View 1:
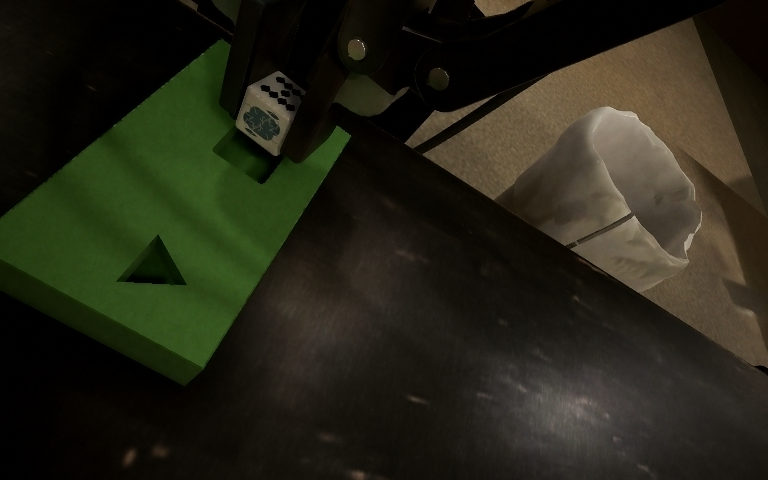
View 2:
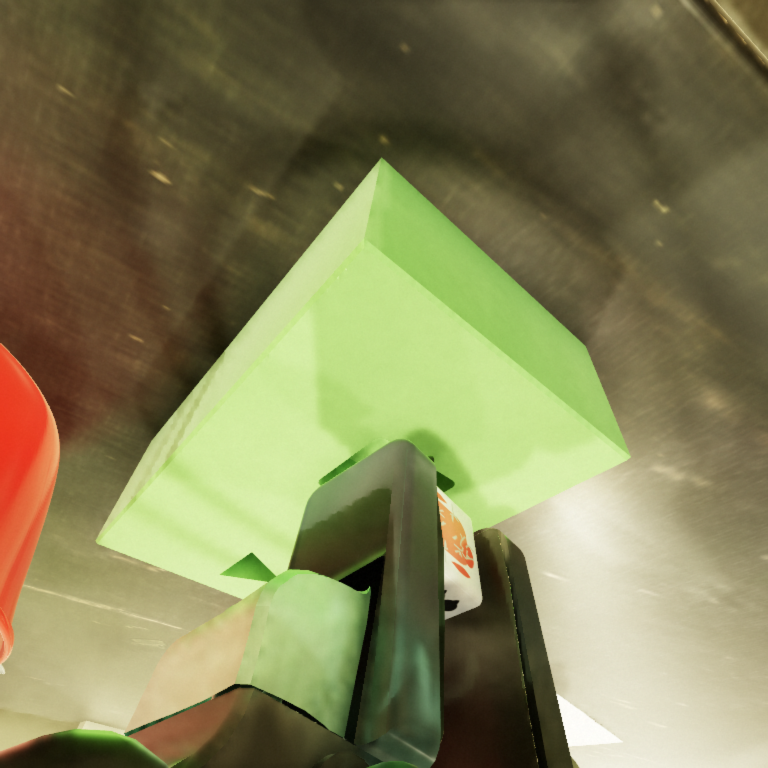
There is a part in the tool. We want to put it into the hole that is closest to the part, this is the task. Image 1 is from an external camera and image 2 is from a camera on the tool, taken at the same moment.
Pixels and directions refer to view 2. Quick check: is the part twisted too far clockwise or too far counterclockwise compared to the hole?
clockwise
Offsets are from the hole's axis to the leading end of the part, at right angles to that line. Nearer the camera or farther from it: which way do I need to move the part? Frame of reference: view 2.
Farther from it.
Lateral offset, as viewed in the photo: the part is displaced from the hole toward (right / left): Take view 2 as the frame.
Right
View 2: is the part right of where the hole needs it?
yes
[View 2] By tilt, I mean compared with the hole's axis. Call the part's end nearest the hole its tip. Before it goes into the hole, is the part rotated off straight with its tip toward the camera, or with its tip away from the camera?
It's rotated with its tip away from the camera.
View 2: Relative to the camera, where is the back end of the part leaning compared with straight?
Toward the camera
